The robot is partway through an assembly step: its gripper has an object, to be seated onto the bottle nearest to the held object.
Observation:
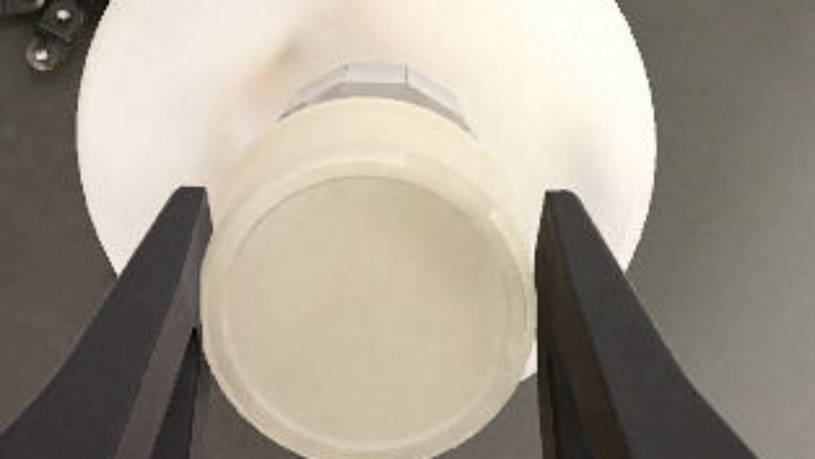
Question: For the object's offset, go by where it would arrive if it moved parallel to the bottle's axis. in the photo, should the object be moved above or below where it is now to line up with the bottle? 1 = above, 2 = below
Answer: 1
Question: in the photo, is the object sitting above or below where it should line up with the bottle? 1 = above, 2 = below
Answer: 2
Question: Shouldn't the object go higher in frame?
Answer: Yes
